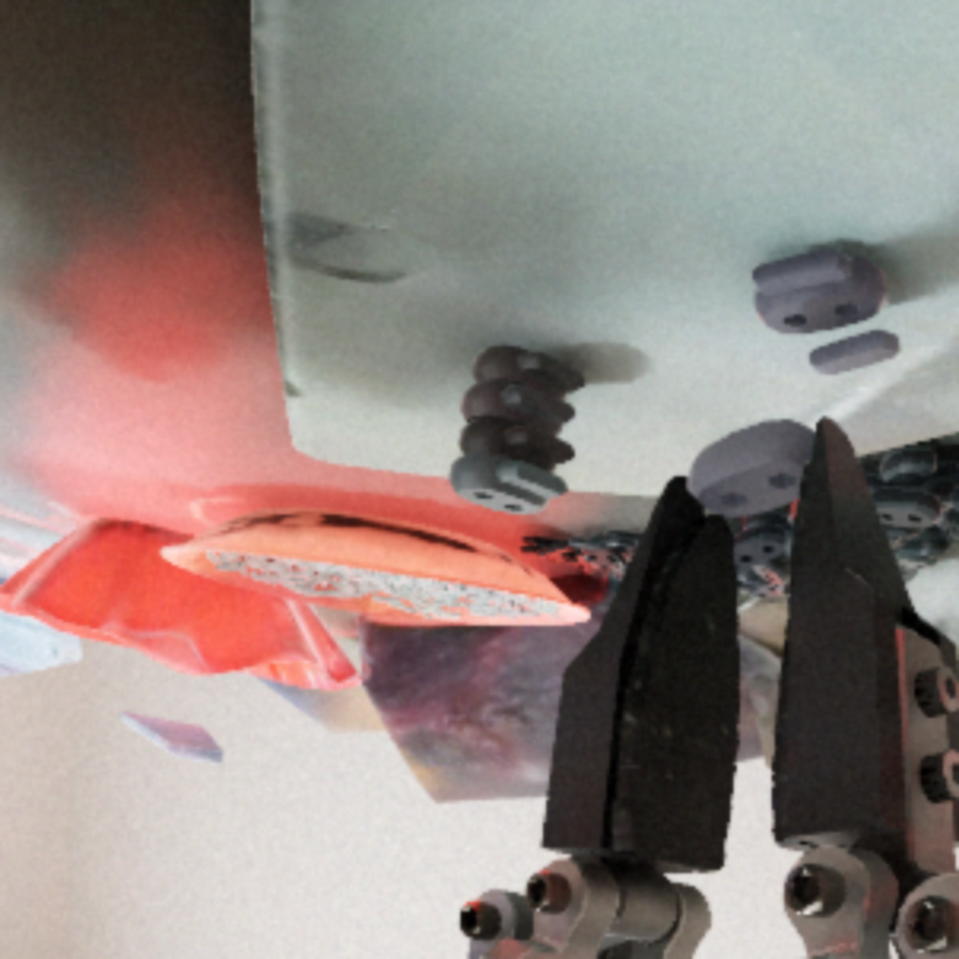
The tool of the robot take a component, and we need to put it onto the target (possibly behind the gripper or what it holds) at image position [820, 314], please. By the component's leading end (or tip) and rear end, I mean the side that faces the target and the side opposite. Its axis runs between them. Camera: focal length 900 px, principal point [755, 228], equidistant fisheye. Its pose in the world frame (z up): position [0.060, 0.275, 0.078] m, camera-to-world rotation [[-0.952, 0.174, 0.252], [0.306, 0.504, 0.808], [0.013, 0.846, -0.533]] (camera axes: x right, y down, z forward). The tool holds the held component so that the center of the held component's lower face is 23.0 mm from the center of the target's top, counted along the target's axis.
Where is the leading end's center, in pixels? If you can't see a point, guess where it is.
[757, 449]
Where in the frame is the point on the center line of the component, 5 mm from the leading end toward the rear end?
[757, 478]
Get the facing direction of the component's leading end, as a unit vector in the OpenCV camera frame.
[0.00, -0.69, 0.72]
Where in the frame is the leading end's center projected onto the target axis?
[827, 450]
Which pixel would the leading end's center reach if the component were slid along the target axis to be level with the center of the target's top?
[755, 313]
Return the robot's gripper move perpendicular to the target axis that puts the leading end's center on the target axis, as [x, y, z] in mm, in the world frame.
[-9.8, 4.2, 0.0]
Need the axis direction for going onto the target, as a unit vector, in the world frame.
[0.00, 0.00, -1.00]
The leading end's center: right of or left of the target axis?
left
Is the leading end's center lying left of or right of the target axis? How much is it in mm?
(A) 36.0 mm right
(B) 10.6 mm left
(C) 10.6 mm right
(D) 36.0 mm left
B
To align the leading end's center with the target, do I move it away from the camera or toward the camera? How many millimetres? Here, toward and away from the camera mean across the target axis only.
away, 1.5 mm
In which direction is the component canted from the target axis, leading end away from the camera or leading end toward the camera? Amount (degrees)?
away, 14°
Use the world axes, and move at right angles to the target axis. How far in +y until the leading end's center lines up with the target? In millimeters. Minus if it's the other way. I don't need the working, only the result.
4.2
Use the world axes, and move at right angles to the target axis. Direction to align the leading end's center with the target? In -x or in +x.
-x
